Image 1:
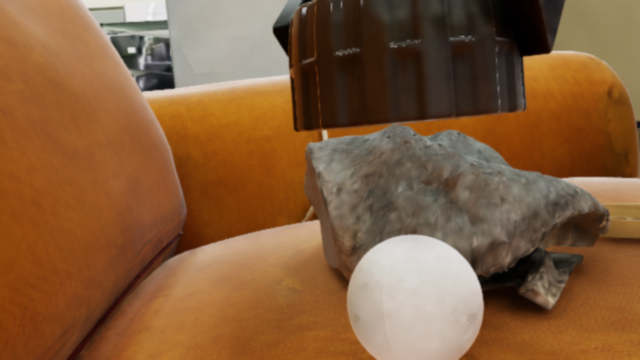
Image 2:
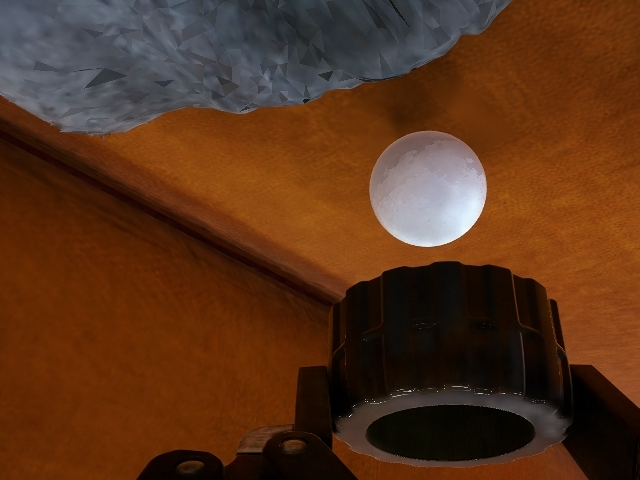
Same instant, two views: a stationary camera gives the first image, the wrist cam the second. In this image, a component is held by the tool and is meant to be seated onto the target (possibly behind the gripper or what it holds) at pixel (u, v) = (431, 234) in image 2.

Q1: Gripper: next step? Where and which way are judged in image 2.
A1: Shift the component 2.6 mm to the far side. Then guide it straight on.
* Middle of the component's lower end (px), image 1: (406, 123)
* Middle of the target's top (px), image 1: (409, 237)
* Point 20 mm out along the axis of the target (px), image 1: (404, 165)
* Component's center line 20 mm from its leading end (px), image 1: (400, 49)
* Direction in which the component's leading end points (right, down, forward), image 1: [0.09, 0.99, 0.09]
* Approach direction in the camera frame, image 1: [0.09, 0.99, 0.11]
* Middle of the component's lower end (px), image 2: (439, 321)
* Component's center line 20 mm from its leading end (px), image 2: (445, 390)
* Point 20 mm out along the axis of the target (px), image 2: (435, 290)
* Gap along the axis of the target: 31.4 mm
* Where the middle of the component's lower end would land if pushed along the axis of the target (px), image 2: (431, 229)
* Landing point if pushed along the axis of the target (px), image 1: (413, 235)

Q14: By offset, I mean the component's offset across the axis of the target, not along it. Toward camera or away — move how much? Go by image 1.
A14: 2.3 mm toward the camera.
